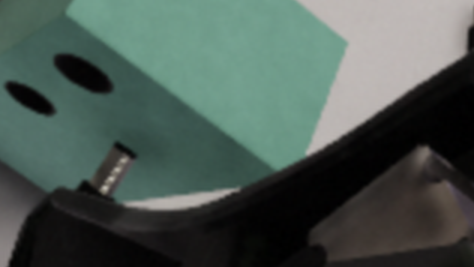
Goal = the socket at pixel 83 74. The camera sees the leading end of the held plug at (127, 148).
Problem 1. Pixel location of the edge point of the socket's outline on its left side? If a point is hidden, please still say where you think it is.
(57, 59)
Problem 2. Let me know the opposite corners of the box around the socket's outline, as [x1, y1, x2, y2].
[57, 56, 109, 91]
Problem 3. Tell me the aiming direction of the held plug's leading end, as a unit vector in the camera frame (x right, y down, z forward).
[0.55, -0.82, 0.12]
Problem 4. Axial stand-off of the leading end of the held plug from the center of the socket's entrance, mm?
3.1 mm
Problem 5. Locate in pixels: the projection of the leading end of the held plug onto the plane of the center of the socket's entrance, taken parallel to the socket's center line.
(133, 135)
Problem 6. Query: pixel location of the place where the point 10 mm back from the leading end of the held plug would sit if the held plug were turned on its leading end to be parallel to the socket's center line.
(105, 190)
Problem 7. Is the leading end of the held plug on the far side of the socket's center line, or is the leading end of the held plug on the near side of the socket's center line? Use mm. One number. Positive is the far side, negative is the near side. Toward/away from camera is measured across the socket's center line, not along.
15.7
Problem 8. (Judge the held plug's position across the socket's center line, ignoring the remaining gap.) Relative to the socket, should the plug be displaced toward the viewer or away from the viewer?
Toward the viewer
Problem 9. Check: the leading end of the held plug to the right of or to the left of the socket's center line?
Right
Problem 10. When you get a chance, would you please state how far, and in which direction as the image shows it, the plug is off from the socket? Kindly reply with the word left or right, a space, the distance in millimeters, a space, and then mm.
right 14.8 mm
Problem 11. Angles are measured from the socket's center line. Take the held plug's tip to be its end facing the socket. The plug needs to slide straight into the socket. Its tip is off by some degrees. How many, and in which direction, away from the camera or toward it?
23 degrees, toward the camera.
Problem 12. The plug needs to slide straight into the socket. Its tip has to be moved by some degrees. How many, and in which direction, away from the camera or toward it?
23 degrees, away from the camera.
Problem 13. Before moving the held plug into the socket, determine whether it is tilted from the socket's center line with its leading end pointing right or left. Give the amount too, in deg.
5° right
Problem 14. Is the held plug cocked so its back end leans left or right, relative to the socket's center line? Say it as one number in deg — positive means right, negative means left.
-5
